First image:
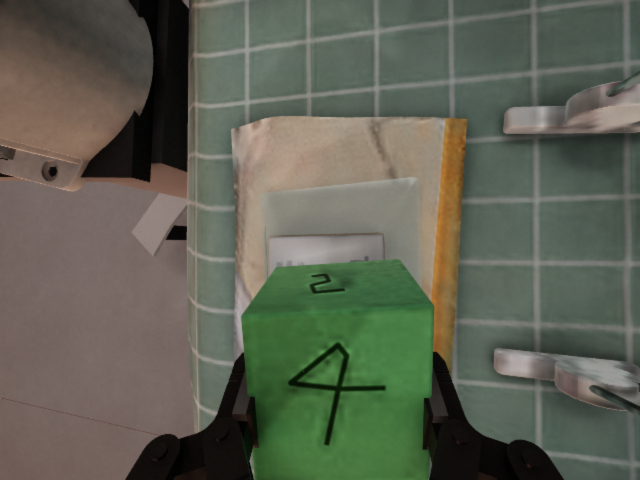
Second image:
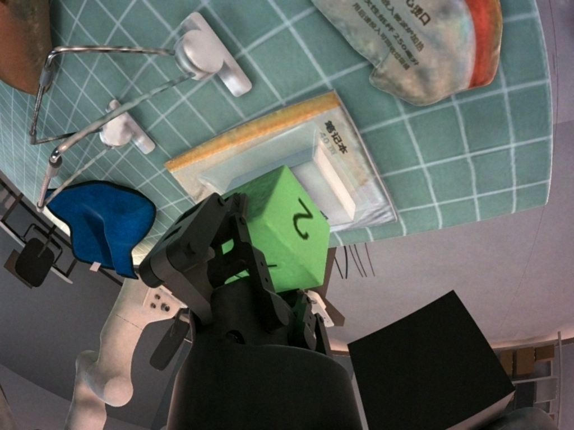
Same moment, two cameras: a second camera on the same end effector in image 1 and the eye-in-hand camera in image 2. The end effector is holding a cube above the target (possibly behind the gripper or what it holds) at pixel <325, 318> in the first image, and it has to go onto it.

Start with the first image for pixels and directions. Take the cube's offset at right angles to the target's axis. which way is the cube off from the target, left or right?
right
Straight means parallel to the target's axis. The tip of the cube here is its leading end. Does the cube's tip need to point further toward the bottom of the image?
Yes
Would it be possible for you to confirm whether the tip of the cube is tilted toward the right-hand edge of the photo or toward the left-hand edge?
It is tilted toward the left-hand edge.
